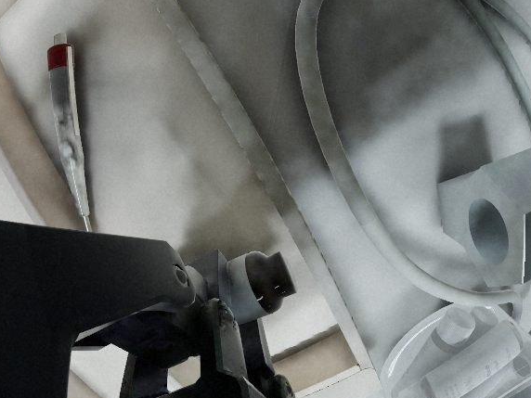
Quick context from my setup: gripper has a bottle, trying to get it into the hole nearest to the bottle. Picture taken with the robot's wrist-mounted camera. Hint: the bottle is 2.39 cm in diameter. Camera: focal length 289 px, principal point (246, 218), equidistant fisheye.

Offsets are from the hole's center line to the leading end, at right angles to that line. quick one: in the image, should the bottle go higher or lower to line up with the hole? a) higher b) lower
b

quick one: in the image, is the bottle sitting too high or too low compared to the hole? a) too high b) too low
a

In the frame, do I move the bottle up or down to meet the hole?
down

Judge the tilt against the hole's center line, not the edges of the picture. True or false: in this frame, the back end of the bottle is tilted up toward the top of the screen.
False

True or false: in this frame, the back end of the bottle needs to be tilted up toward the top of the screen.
True

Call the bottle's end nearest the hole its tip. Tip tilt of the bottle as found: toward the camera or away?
As found, the tip is tilted 6° toward the camera.

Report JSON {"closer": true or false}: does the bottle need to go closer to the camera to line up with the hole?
{"closer": true}
